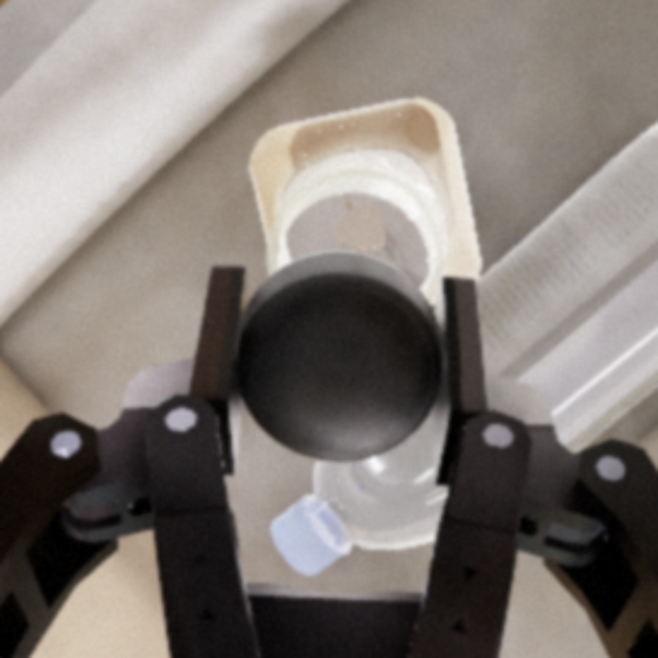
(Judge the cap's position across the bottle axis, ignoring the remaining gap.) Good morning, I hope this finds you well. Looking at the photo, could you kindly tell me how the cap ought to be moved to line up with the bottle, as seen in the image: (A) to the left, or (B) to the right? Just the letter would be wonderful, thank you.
B

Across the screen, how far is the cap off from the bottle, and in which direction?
2.7 mm to the left

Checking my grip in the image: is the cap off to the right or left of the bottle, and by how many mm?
Left, 2.7 mm

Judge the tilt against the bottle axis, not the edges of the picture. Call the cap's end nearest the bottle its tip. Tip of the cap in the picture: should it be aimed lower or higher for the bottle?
lower

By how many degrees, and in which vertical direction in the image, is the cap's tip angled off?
6° up

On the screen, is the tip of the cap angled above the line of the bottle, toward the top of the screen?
Yes

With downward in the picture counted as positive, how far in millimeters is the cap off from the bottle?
+14.8 mm

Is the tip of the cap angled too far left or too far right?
Too far left

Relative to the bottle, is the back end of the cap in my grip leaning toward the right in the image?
Yes
